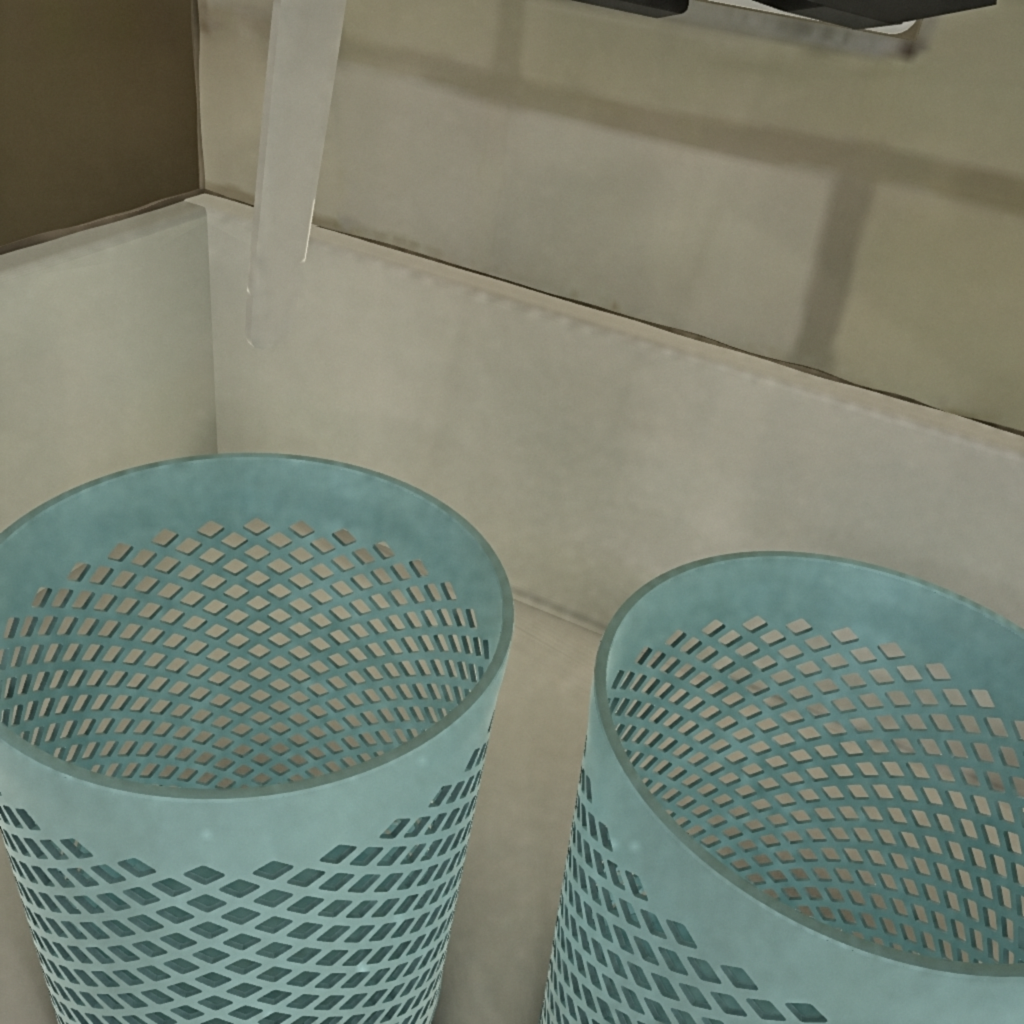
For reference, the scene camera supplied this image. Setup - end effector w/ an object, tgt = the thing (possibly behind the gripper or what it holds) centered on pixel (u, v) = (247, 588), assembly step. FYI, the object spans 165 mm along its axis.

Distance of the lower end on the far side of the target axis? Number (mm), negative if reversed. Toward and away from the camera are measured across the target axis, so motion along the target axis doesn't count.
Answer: 37

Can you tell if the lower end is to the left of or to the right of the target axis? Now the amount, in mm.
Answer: 4 mm right

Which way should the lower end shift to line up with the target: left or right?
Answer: left

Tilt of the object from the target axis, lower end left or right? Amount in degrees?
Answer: 7° left

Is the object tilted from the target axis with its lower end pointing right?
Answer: no

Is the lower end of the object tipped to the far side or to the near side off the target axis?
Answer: far side

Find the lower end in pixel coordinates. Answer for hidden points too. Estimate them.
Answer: (266,345)

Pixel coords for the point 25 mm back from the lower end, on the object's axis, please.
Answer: (284,218)

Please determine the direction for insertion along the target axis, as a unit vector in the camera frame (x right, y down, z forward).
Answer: [-0.12, 0.83, 0.54]

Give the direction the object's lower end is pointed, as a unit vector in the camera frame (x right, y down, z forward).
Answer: [-0.25, 0.79, 0.56]

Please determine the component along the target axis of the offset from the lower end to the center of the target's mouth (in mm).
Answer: 28

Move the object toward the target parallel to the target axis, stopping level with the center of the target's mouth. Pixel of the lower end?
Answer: (268,473)

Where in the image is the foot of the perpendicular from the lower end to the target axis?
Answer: (243,446)

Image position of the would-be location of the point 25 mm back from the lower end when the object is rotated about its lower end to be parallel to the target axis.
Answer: (264,212)
